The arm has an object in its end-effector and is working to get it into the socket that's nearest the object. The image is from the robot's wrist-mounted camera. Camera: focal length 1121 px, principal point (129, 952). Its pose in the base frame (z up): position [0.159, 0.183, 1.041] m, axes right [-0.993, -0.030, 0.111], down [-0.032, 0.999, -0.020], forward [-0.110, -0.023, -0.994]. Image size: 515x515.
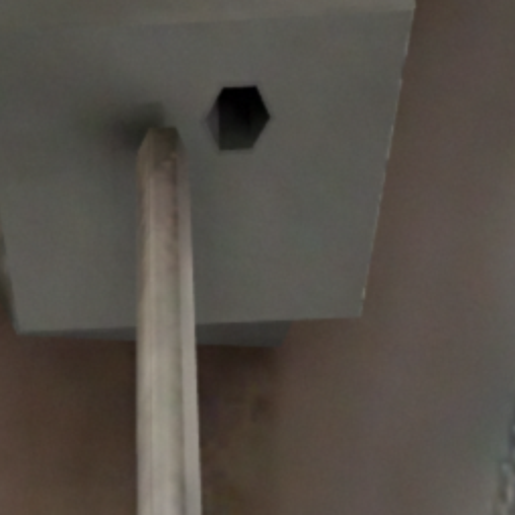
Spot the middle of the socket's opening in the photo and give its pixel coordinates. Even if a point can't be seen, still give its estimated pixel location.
(237, 119)
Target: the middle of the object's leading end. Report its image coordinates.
(162, 153)
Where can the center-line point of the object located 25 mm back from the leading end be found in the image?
(165, 300)
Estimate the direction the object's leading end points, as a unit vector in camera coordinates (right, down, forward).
[0.00, -0.90, 0.45]
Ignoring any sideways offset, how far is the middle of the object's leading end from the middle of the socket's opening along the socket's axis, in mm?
4.1 mm
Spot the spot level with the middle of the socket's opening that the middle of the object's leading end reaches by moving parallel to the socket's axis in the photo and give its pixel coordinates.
(162, 126)
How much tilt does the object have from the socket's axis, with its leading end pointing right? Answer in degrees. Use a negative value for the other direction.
-1
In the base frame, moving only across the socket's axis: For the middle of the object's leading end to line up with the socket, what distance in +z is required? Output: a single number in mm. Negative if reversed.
1.6
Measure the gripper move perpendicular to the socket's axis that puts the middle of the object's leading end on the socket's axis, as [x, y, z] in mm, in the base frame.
[-8.1, -0.5, 1.6]
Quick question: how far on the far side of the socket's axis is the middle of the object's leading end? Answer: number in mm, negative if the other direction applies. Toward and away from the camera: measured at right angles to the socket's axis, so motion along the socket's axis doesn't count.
0.0
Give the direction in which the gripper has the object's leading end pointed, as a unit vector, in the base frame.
[-0.02, -0.90, -0.42]
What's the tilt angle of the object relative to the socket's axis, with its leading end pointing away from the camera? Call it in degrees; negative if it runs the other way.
9
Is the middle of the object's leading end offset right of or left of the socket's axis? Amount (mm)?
8.2 mm left
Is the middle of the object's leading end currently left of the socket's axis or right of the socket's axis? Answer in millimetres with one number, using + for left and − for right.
8.2
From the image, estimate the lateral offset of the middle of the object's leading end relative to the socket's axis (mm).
8.2
